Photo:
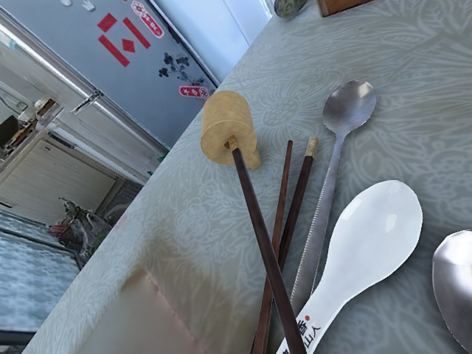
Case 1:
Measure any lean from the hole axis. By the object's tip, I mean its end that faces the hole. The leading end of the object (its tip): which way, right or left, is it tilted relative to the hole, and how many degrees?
Left, 6°
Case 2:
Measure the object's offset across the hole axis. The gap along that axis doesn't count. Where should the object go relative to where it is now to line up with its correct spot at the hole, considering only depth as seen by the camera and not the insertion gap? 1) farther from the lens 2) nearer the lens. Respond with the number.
1
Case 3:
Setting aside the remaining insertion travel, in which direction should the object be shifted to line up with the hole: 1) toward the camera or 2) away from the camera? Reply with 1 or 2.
2
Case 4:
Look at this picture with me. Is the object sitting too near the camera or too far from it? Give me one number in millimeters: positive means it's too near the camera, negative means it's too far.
+8.9 mm
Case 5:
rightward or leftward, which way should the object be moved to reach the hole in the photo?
leftward
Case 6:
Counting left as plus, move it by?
3.7 mm
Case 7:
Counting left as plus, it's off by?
-3.7 mm
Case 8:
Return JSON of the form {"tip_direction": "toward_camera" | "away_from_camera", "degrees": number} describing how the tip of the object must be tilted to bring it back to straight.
{"tip_direction": "toward_camera", "degrees": 6}
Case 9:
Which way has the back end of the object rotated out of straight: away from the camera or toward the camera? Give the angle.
Toward the camera, 6°
